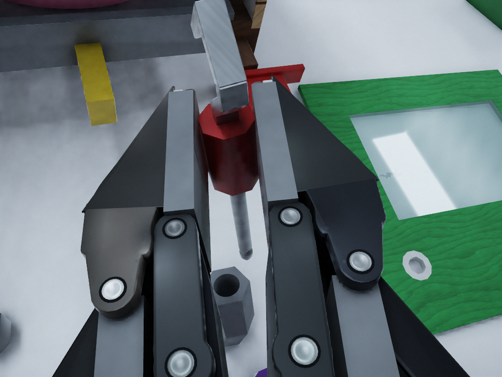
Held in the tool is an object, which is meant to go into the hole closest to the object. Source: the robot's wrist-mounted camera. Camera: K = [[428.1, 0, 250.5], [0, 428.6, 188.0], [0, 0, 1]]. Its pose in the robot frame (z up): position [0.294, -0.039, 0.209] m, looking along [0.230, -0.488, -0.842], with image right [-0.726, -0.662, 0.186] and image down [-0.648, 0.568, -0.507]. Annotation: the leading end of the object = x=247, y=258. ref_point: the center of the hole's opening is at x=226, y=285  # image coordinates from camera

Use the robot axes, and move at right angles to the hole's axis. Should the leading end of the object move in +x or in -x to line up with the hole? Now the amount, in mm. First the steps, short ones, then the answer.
Move right ≈ -9.6 mm, along [-0.59, -0.78, 0.21]
Move away from the camera ≈ -3.2 mm, along [0.73, -0.63, -0.26]
x: -9.6 × -0.59 + -3.2 × 0.73 = 3.3 mm
=> +x, 3.3 mm
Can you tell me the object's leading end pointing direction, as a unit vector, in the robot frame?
[-0.26, -0.08, -0.96]
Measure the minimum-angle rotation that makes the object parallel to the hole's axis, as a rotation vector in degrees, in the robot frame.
[4, 5, -2]
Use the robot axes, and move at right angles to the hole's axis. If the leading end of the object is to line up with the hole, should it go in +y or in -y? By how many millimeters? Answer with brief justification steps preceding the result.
Move right ≈ -9.6 mm, along [-0.59, -0.78, 0.21]
Move away from the camera ≈ -3.2 mm, along [0.73, -0.63, -0.26]
y: -9.6 × -0.78 + -3.2 × -0.63 = 9.5 mm
=> +y, 9.5 mm
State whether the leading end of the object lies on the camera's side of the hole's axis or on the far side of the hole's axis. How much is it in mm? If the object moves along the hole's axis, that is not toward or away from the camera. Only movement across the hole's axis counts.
Far side, 3.2 mm
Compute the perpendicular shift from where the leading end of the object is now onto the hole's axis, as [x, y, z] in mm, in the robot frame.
[3.3, 9.5, -1.2]
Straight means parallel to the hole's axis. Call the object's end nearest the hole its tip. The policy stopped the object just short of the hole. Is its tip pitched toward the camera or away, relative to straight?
Its tip is pitched away from the camera.
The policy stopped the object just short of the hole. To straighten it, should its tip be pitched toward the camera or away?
Its tip should be pitched toward the camera.
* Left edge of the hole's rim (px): x=213, y=287
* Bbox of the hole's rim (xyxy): [213, 273, 239, 296]
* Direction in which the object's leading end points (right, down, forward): [0.06, 0.61, 0.79]
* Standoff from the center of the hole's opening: 11.0 mm
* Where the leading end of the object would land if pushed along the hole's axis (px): x=249, y=273
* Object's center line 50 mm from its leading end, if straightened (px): x=234, y=161
